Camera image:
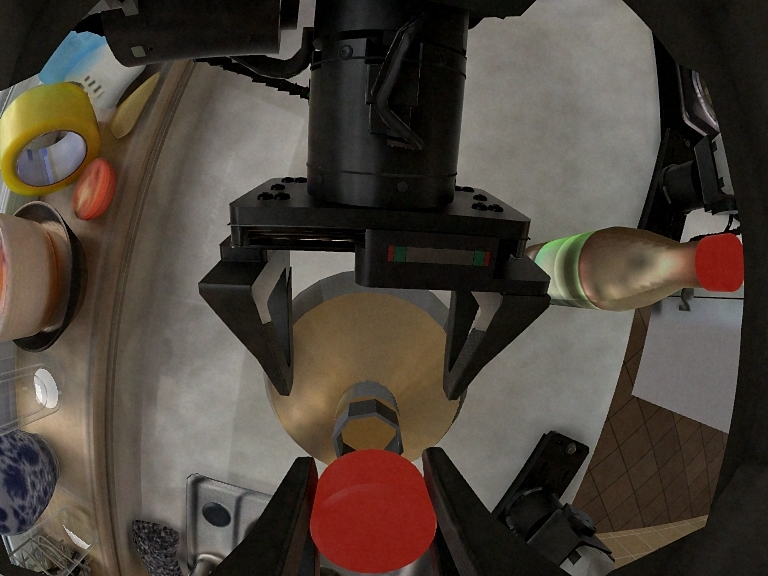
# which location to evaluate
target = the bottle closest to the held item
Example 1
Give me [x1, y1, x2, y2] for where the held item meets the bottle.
[260, 356, 480, 576]
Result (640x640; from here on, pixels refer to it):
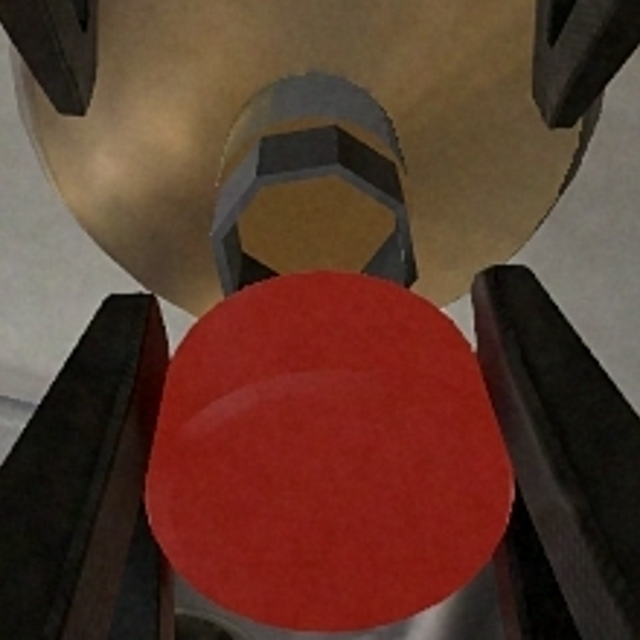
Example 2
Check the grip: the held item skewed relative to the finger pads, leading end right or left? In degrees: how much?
0 deg
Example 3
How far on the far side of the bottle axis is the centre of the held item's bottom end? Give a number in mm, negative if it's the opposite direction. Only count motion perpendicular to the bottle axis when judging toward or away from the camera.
3
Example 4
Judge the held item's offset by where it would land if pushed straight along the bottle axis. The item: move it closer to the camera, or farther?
Closer
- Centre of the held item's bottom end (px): (323,398)
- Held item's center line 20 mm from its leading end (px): (331,518)
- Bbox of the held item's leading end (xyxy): [168, 264, 478, 513]
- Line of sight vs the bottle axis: 25 deg
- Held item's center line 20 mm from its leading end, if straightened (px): (329,517)
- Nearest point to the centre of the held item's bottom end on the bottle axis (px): (319,378)
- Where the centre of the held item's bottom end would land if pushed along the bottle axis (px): (318,276)
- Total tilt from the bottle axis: 1 deg
